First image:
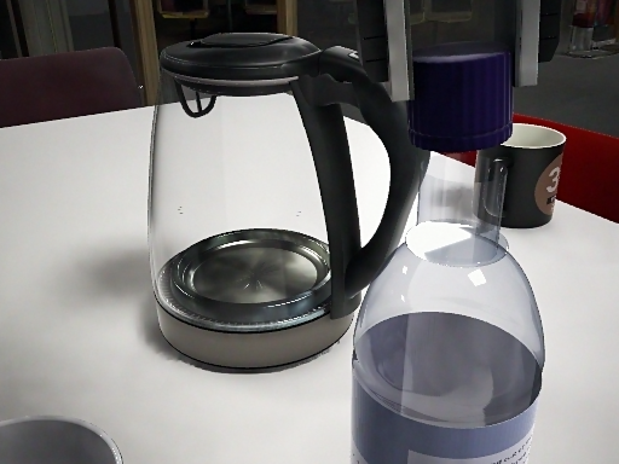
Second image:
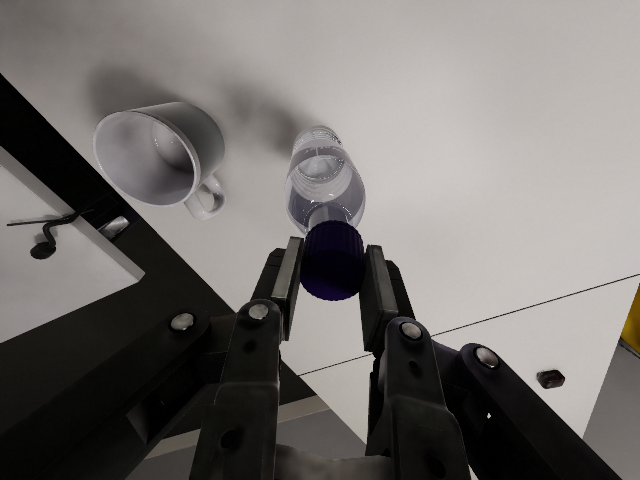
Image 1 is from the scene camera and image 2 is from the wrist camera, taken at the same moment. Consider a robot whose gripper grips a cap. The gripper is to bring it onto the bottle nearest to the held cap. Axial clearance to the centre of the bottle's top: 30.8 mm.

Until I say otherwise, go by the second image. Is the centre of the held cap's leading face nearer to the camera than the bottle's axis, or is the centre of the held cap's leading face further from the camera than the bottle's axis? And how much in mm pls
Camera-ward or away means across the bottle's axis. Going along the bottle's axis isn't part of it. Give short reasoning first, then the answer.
The second image: leading end at (333, 245), bottle at (328, 225)
The first image: leading end at (459, 136), bottle at (456, 239)
Let g be the gap along the axis, d the offset away from the second image's camera, and s the offset to the right in the second image
s ≈ 1.1 mm
In the second image it looks 10.3 mm out along the axis: 0.5 g + 0.87 d - 0.01 s = 10.3
In the first image it looks 30.2 mm out along the axis: 0.9 g - 0.38 d + 0.21 s = 30.2
Solving: g = 30.8 mm, d = -5.9 mm
Final answer: 5.9 mm nearer
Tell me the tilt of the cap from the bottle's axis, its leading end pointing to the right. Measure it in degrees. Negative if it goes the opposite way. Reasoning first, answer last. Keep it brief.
Leading end at (333, 245)
20 mm back along its center line: (332, 270)
If it were straight, that would be at (337, 270)
The difference has a component of 4.8 px to the left
At about 2.26 px/mm, that's 4.8 / 2.26 = 2.1 mm
Its back end leans asin(2.1 / 20) = 6° that way, so its leading end points to the right
Final answer: 6
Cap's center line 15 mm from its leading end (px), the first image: (458, 86)
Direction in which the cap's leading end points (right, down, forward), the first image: [0.13, 0.89, 0.43]
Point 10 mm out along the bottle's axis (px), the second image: (329, 233)
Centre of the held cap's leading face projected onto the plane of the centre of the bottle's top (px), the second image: (329, 216)
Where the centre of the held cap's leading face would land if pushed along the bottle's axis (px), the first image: (450, 231)
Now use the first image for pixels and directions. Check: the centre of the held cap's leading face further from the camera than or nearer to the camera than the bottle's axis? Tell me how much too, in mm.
5.7 mm further
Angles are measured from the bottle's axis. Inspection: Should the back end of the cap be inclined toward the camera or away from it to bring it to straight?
The back end should be inclined 2° away from the camera.
